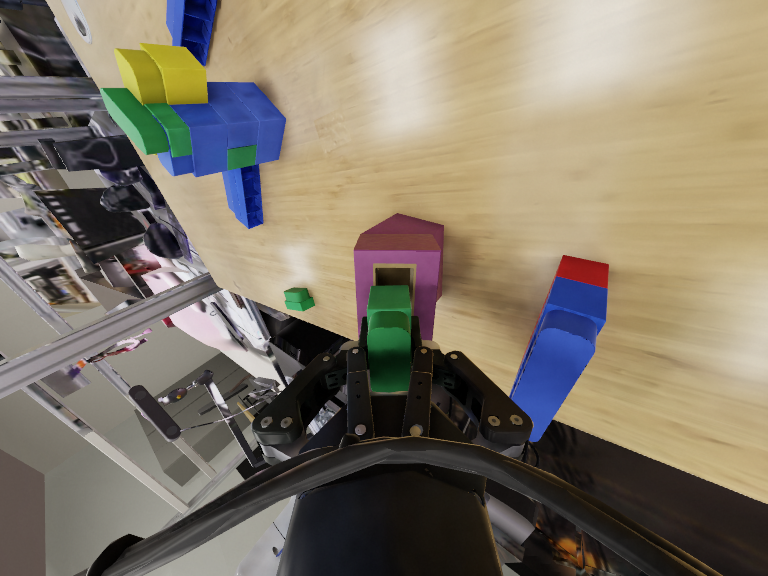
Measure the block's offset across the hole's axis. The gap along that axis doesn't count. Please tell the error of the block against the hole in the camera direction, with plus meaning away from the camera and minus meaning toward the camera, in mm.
+12.1 mm
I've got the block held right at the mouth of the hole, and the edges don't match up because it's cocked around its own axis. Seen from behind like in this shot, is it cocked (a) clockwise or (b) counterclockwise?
b
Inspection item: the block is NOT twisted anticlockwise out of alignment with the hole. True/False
False
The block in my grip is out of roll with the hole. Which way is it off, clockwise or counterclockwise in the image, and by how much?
Counterclockwise, by 2°.
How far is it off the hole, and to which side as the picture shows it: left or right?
3.5 mm to the left
